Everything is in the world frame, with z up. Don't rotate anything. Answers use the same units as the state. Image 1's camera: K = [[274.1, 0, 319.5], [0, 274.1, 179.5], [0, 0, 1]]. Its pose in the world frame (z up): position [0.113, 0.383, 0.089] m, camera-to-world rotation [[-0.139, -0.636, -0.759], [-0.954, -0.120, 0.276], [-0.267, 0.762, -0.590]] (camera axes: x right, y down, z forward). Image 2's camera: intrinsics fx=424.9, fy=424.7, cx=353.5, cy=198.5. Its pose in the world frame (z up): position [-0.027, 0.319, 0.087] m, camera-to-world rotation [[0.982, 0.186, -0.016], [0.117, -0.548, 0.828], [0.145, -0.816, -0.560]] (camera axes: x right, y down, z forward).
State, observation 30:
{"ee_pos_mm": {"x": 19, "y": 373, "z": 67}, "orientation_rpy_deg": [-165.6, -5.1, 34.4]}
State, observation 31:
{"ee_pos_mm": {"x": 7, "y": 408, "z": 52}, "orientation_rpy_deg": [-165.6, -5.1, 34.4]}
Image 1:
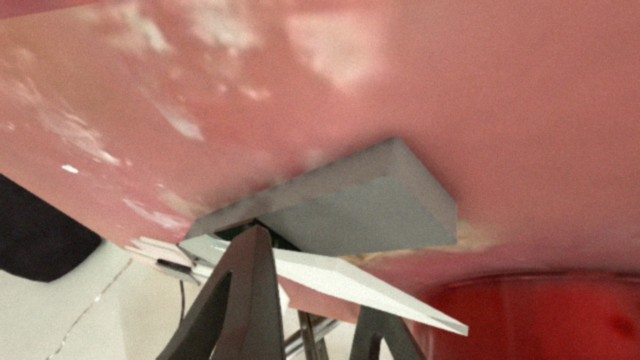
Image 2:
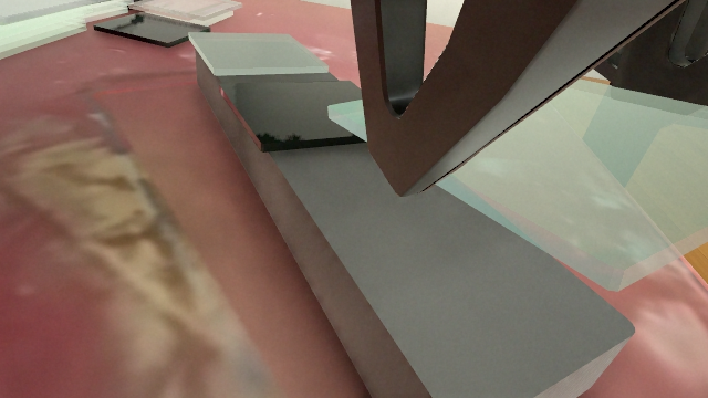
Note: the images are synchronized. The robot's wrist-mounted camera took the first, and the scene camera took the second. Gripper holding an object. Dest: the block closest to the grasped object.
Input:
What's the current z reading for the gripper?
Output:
52 mm
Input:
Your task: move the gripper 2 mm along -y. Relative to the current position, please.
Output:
{"x": 0, "y": -2, "z": 0}
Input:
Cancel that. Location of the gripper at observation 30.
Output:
{"x": 19, "y": 373, "z": 67}
